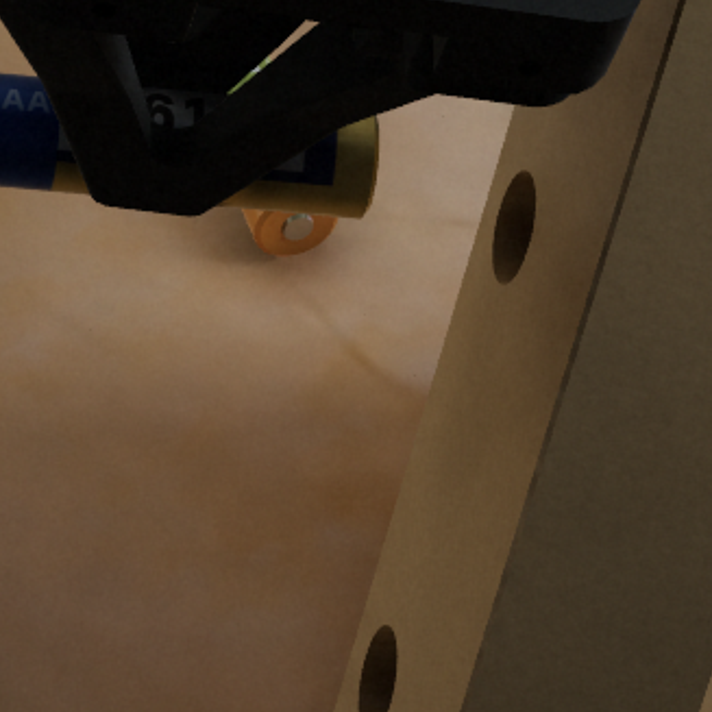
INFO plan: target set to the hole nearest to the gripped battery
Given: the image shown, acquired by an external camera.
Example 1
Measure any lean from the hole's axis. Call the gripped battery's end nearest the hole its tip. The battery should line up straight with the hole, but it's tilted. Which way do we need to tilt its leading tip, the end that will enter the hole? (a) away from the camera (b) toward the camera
a
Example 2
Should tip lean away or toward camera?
away
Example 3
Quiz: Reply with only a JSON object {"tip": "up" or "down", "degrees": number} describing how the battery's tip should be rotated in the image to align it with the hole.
{"tip": "down", "degrees": 6}
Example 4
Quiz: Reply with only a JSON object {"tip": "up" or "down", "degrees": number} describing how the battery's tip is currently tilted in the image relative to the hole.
{"tip": "up", "degrees": 6}
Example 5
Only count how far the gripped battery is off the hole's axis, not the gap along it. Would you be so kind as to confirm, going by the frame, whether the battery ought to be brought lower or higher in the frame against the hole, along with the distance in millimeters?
Lower, 4.4 mm
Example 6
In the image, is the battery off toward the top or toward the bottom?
Top
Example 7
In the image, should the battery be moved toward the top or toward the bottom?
Bottom
